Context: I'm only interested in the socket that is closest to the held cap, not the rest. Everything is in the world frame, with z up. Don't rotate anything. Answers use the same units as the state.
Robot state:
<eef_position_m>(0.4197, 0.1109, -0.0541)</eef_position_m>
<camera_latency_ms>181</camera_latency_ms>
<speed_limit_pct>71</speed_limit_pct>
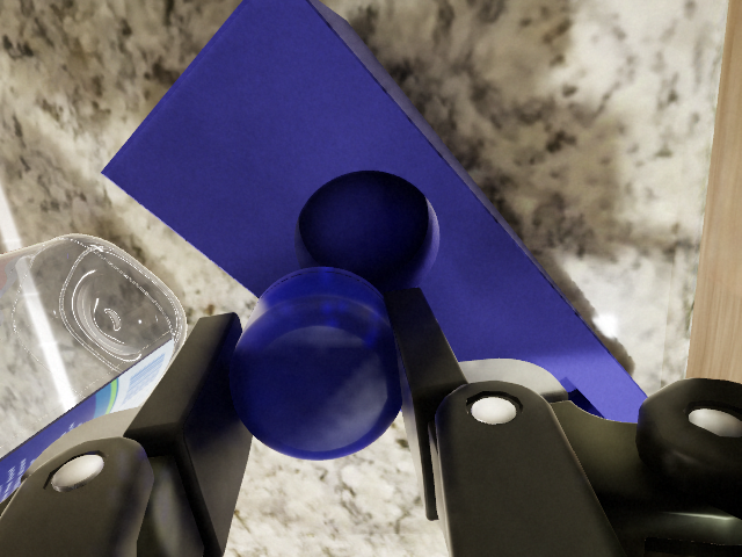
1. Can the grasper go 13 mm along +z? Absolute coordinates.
(0.4197, 0.1109, -0.0411)
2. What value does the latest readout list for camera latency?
181 ms
